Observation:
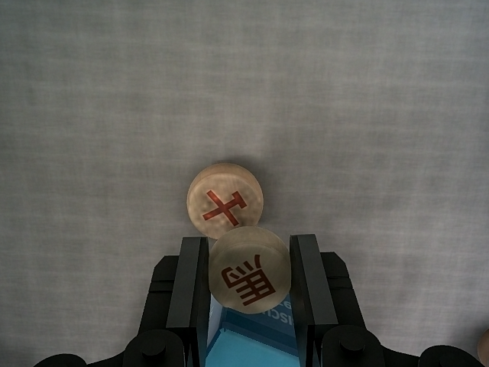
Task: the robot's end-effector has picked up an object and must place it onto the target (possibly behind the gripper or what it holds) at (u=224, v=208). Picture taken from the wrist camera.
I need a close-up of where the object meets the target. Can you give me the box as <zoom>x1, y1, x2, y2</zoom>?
<zoom>140, 130, 350, 340</zoom>
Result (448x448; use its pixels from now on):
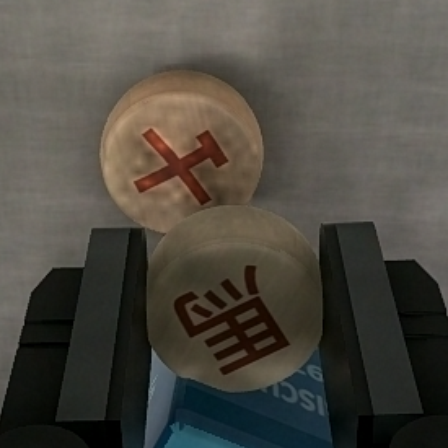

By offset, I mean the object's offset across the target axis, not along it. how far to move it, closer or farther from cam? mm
closer, 9.6 mm

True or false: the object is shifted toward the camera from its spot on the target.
False

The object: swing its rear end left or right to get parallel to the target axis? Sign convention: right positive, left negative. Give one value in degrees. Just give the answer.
0

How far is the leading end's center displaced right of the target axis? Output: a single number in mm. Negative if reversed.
8.0
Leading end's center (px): [233, 278]
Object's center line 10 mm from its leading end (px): [234, 318]
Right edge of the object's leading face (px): [319, 279]
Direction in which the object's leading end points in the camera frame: [-0.01, -0.39, 0.92]
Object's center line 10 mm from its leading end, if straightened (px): [234, 318]
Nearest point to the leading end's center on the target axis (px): [177, 217]
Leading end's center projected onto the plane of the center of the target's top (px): [231, 224]
